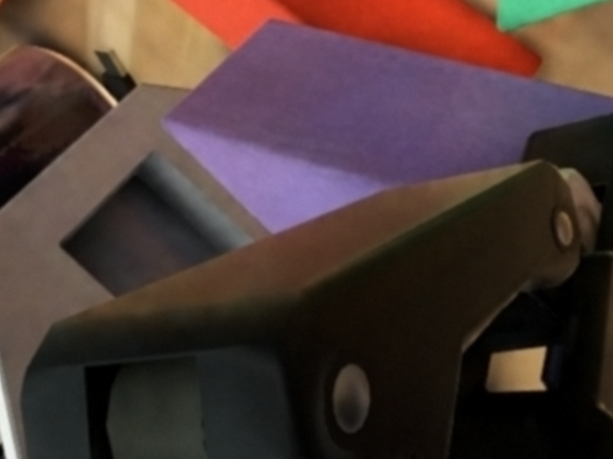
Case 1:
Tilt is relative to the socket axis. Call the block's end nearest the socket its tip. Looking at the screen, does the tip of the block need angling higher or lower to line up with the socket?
Higher

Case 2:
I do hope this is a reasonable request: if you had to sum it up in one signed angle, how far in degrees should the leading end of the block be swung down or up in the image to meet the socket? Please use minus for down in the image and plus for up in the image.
+7°

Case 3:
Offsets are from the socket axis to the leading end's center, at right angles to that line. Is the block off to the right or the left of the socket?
It's off to the right.

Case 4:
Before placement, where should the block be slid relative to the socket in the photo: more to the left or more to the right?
It should be slid more to the left.

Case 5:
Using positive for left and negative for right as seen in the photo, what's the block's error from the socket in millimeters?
-3 mm

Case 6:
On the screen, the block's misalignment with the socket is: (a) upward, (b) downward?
(a) upward

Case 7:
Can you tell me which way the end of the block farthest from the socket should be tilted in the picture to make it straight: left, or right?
Left
